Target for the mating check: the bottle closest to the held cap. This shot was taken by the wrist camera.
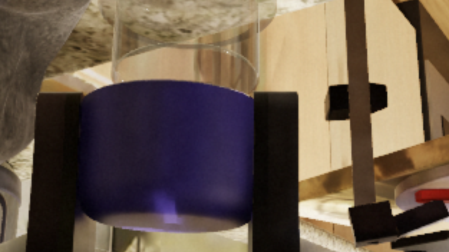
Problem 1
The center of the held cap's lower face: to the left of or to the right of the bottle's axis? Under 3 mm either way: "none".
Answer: none

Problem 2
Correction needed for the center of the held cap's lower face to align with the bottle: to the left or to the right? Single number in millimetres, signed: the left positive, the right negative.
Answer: -2

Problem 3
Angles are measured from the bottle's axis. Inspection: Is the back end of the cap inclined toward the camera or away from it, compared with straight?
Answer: The back end is inclined 4° away from the camera.

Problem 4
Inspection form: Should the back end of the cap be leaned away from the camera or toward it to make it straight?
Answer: The back end should be leaned 4° toward the camera.

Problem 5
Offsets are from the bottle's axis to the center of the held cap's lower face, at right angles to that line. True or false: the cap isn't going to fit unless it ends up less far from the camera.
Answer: True

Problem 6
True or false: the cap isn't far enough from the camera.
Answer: False

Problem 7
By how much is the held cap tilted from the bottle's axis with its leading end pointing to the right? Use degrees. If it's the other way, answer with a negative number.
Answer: 1

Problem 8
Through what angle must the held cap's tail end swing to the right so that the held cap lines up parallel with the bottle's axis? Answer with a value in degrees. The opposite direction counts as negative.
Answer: 1
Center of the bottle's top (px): (184, 80)
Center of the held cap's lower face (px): (172, 108)
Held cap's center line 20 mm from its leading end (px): (167, 223)
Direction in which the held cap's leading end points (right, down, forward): [0.04, -0.97, 0.26]
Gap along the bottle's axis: 4 mm
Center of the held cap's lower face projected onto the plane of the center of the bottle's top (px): (173, 85)
